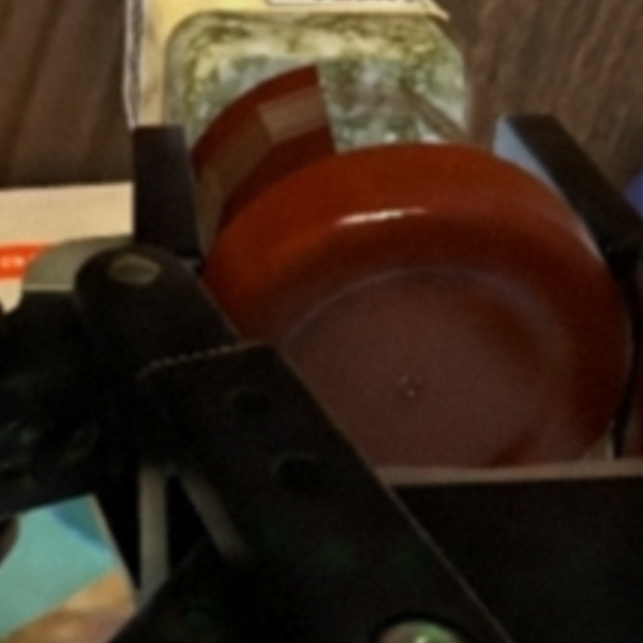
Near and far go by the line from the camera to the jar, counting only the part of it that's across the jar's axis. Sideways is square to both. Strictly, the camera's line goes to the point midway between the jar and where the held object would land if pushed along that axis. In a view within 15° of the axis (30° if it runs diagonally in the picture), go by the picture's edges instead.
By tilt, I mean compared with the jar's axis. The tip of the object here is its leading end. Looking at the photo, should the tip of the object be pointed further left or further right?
It should be pointed further left.
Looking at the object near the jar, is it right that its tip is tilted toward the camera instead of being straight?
Yes
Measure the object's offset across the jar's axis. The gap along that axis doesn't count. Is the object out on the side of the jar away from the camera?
No
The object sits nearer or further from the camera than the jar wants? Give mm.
Nearer, 2 mm.
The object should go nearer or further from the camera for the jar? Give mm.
Further, 2 mm.
